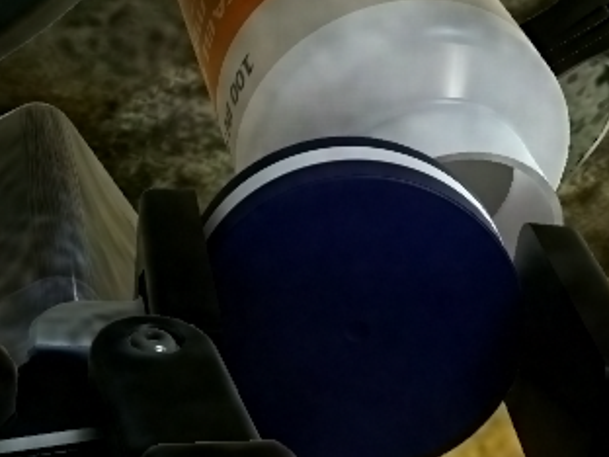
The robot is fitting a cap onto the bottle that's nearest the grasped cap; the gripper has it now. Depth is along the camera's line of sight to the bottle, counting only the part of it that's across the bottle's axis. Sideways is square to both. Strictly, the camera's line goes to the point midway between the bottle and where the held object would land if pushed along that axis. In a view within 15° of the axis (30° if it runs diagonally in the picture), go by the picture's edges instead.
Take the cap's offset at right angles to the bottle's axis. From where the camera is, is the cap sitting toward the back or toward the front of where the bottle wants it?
front

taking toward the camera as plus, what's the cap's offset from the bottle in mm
+15 mm

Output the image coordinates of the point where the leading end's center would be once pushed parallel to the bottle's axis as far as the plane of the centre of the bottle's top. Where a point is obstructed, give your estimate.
(311, 212)

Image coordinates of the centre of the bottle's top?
(449, 245)

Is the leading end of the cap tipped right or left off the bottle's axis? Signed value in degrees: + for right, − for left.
0.2

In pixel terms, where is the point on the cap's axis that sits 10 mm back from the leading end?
(352, 319)

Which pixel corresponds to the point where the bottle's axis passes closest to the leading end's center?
(488, 320)

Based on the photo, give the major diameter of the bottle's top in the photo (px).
235

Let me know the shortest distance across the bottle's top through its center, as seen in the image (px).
170

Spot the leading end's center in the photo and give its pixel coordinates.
(341, 285)

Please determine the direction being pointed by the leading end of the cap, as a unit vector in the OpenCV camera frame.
[0.10, -0.27, 0.96]

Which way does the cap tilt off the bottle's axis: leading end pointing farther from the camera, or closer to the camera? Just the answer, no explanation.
farther

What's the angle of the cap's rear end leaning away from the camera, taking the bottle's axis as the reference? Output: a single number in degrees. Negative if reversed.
-17.9

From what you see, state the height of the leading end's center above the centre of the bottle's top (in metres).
0.016

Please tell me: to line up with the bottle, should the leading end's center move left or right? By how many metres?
0.015 m right

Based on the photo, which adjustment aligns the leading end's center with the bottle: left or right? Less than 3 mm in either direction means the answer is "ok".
right
